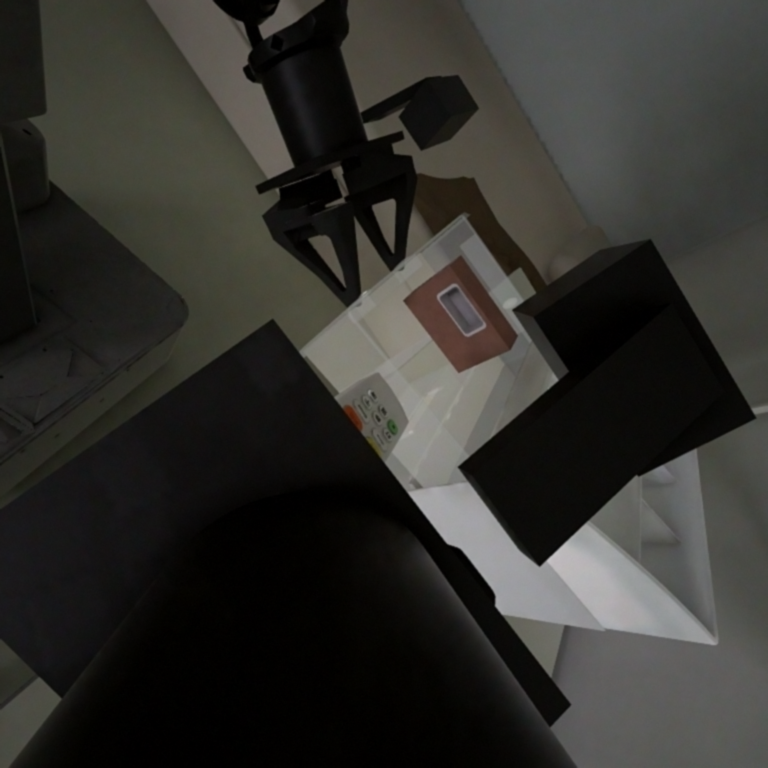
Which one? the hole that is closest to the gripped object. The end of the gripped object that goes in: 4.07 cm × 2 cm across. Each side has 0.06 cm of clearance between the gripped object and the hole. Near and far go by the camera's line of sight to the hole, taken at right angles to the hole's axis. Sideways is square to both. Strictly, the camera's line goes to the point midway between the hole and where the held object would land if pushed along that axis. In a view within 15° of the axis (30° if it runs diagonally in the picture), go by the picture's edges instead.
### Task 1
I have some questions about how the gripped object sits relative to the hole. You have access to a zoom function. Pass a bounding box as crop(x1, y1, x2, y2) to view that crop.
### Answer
crop(320, 240, 550, 470)
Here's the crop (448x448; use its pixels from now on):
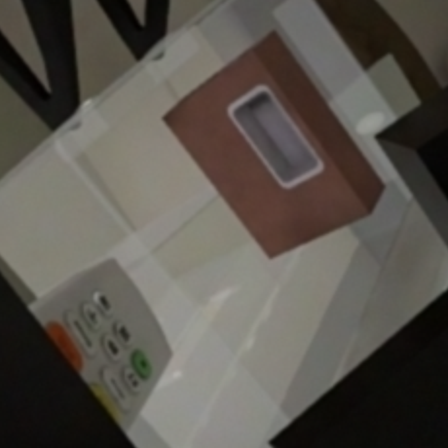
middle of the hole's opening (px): [275, 138]
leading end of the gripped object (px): [128, 310]
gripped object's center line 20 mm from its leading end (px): [98, 342]
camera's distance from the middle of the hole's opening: 33.3 cm
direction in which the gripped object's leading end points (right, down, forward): [0.45, -0.46, 0.77]
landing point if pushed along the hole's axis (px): [270, 135]
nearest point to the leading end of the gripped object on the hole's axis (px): [133, 314]
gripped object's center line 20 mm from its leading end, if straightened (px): [96, 349]
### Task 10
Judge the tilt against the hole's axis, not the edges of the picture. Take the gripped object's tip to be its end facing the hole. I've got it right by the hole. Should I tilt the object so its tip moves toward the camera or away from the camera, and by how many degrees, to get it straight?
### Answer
Tip toward the camera, 9°
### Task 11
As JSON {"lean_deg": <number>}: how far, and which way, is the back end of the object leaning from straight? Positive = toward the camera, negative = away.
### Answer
{"lean_deg": 9}
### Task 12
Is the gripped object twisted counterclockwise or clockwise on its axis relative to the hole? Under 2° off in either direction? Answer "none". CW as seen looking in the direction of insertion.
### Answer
clockwise
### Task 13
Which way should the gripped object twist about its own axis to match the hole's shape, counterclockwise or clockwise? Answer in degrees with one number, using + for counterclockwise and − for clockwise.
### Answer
6
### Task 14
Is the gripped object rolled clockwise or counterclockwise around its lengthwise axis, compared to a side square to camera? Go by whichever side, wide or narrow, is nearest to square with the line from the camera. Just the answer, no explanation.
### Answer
clockwise
